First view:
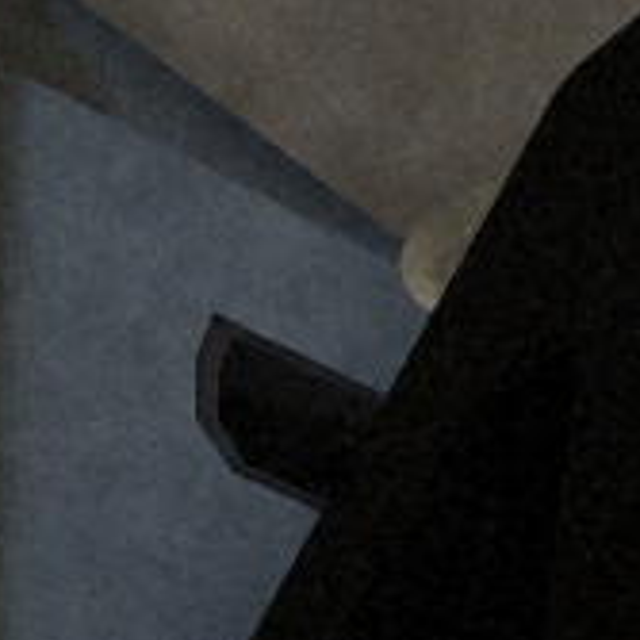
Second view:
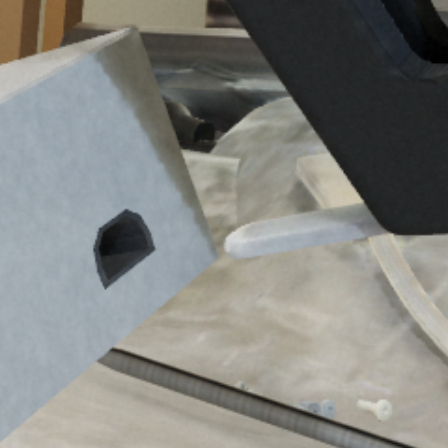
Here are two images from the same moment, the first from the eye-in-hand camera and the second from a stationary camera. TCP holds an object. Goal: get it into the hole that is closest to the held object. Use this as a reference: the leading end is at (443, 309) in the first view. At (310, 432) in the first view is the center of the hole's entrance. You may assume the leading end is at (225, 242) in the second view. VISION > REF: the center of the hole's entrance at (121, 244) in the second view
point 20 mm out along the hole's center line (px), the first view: (623, 325)
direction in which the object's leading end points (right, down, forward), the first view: [-0.53, 0.30, 0.79]
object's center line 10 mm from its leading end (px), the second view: (321, 225)
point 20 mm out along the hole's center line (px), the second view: (297, 213)
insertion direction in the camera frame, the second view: [-0.72, 0.20, 0.67]
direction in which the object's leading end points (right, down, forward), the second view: [-0.78, 0.21, 0.58]
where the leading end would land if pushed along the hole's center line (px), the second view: (136, 257)
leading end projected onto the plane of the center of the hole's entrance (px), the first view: (289, 367)
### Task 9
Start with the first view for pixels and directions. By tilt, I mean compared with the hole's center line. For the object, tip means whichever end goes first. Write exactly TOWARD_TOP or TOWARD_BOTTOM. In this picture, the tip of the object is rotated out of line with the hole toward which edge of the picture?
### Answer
TOWARD_BOTTOM
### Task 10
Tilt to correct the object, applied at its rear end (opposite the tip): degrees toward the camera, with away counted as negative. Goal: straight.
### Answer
-4°
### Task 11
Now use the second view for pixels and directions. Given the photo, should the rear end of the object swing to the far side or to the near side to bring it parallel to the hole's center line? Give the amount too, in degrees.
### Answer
6° to the near side
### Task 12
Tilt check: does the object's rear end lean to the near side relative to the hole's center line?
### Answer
no
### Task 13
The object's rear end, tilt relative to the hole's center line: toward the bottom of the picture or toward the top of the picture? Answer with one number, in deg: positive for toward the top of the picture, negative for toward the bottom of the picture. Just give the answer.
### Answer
1
